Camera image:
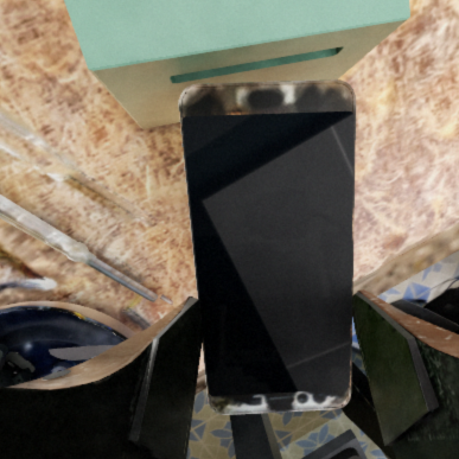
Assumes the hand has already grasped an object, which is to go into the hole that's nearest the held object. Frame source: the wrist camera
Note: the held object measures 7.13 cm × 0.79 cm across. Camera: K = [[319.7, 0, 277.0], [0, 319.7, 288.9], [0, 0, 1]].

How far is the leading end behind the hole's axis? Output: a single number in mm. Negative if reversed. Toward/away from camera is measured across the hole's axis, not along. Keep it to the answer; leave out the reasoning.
-5.3
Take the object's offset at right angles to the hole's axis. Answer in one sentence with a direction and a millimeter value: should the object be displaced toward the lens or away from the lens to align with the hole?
It should be displaced 5.3 mm away from the lens.
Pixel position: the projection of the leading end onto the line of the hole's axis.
(263,88)
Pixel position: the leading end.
(267,84)
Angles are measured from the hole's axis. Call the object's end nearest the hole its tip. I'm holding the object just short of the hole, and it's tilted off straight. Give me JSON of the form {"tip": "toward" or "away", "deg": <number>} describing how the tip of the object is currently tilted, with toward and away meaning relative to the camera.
{"tip": "away", "deg": 6}
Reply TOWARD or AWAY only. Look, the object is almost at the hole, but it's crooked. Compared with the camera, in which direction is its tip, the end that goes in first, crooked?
AWAY
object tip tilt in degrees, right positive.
10
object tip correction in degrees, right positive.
-10
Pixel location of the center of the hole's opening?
(258,65)
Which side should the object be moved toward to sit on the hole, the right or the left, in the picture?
left
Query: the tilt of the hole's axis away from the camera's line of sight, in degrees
74
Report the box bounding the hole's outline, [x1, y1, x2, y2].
[170, 47, 343, 82]
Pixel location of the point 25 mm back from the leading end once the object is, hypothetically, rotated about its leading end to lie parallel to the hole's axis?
(280,150)
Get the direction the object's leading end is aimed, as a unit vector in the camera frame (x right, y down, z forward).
[-0.04, -0.97, -0.23]
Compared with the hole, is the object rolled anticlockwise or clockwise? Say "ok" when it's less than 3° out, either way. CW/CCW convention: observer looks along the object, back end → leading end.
Anticlockwise
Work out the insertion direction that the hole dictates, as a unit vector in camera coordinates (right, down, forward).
[-0.21, -0.92, -0.32]
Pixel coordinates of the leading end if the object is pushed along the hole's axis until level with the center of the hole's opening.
(262,59)
